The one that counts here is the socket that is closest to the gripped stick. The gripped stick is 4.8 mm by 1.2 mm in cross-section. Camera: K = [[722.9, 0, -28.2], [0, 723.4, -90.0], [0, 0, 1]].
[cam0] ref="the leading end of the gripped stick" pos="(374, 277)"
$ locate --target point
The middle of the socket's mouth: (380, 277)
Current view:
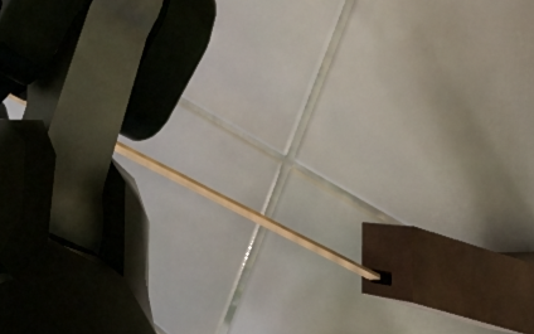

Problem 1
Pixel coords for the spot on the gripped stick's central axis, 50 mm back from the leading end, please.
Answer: (243, 210)

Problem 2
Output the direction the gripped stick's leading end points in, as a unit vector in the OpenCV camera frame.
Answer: [0.86, 0.48, 0.18]

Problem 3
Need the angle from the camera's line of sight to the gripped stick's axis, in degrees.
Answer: 43.9 degrees

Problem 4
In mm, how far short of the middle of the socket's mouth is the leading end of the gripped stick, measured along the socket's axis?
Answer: 3 mm

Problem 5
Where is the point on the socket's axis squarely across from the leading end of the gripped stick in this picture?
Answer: (374, 275)

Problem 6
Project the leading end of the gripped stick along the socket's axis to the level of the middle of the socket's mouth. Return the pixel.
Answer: (381, 278)

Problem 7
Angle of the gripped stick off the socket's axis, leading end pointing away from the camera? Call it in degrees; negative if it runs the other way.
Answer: -1.8

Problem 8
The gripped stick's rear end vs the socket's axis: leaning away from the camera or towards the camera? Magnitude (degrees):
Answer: Away, 1.8 degrees

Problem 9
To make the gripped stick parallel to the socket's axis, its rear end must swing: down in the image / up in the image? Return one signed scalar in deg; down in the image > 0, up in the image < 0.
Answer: 8.8

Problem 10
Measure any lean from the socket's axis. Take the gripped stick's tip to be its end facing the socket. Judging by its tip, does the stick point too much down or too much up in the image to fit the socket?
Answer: down

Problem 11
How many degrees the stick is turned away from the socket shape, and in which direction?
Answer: 8.4° counterclockwise

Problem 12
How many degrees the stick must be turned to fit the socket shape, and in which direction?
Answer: 8.4° clockwise
